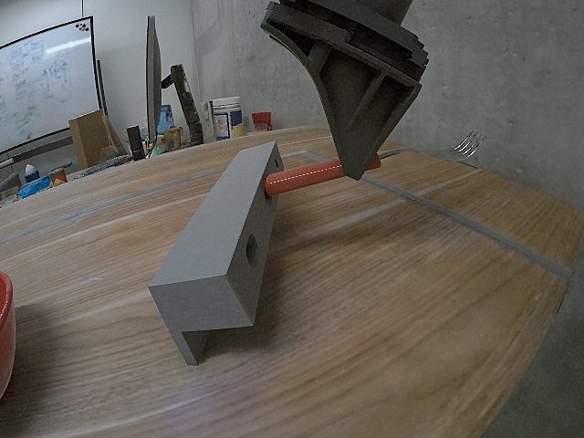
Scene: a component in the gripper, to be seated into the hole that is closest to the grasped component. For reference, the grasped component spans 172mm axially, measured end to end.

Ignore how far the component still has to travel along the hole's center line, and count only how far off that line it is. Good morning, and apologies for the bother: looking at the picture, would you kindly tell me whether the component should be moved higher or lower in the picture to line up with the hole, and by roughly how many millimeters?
Lower, by 7 mm

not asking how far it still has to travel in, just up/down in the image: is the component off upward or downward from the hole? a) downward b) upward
b

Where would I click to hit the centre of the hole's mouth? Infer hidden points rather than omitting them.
(268, 194)

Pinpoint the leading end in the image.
(266, 186)

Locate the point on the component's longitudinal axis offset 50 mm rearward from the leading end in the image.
(331, 170)

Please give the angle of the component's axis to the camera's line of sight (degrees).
77 deg

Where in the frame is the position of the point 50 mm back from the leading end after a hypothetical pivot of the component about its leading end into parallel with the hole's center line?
(331, 170)

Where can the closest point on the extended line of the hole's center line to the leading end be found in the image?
(268, 194)

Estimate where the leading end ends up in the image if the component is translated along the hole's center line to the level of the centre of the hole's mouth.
(266, 186)

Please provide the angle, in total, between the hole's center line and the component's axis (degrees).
0 deg
